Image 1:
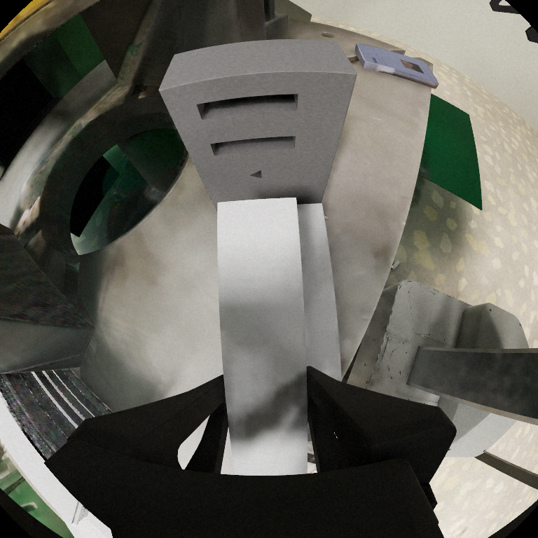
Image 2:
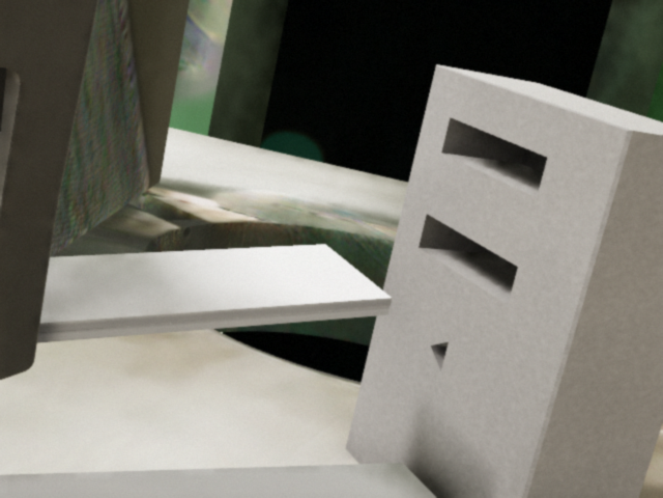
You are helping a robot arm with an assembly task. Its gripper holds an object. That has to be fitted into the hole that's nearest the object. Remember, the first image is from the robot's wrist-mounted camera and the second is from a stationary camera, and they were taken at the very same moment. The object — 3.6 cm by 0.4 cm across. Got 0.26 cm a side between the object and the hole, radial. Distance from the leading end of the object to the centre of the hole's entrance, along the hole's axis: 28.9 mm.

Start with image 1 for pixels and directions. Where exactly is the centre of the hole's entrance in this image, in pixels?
(253, 145)
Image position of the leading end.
(256, 201)
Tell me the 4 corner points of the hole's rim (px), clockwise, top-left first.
(210, 143), (295, 136), (294, 148), (214, 155)
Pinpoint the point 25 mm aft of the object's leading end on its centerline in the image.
(259, 254)
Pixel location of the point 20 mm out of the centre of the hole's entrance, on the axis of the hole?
(254, 176)
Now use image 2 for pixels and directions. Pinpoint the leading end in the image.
(355, 277)
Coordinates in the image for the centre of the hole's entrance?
(464, 256)
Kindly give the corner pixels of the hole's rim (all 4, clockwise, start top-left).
(426, 213), (517, 266), (507, 305), (418, 247)
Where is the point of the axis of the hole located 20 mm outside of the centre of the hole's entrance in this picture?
(395, 250)
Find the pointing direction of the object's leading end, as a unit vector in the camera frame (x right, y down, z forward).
[0.91, -0.04, 0.42]
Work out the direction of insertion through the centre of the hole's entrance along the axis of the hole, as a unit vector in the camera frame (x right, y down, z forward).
[0.88, 0.07, 0.47]
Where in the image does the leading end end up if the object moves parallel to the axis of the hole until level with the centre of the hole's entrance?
(457, 284)
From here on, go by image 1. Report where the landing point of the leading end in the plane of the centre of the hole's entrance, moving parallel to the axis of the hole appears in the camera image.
(254, 154)
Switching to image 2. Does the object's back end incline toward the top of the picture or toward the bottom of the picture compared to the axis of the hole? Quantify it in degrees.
7 degrees down
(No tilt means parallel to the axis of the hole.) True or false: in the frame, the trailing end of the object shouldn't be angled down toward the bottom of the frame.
True
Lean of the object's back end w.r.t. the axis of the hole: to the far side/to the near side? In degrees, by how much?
3 degrees to the far side
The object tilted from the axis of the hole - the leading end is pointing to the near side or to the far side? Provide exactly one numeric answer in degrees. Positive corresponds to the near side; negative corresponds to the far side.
+3
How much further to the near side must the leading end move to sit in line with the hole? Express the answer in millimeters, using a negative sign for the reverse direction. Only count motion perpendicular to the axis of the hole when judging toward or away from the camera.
+2.2
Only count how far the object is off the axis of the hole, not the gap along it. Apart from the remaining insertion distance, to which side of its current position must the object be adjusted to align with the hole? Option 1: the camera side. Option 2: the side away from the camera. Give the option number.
1
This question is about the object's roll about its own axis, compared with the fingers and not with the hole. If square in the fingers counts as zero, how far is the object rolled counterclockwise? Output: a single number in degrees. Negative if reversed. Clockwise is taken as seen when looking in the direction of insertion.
-1
